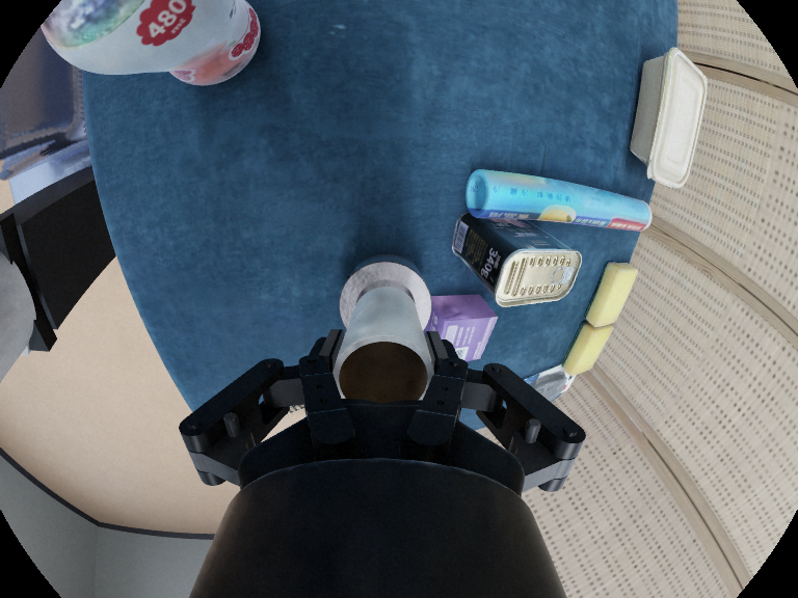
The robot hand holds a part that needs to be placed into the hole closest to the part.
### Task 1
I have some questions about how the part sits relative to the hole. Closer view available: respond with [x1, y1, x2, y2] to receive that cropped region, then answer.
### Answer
[280, 240, 450, 410]
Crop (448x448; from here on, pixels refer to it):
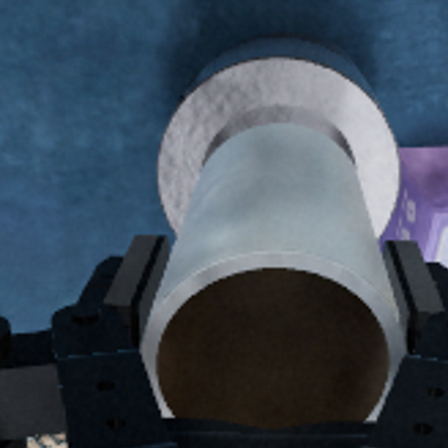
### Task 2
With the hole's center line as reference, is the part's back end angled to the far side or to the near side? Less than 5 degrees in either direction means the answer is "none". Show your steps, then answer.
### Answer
If it were straight, the part would be seen about 19° from end-on
It's seen about 18° from end-on
Its back end leans 19 - 18 = 1° to the near side, so its leading end points to the far side
Answer: none
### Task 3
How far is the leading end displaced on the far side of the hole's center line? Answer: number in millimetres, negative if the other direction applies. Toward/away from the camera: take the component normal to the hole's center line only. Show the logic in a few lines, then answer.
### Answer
Leading end at [277, 201], hole at [278, 178]
Gap along the axis ≈ 32.4 mm
Pushed straight in, it lands at [278, 168]
Its miss has a component of 9.9 px to the near side
Scale that way ≈ 2.97 px/mm
Offset = 9.9 / 2.97 = 3.3 mm
Answer: -3.3
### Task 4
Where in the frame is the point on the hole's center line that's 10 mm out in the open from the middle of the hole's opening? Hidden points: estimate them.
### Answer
[278, 188]
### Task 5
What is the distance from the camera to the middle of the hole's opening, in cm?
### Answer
26.3 cm
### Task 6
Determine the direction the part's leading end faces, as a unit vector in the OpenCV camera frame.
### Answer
[-0.03, -0.26, 0.97]
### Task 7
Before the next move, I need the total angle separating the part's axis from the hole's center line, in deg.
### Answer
1
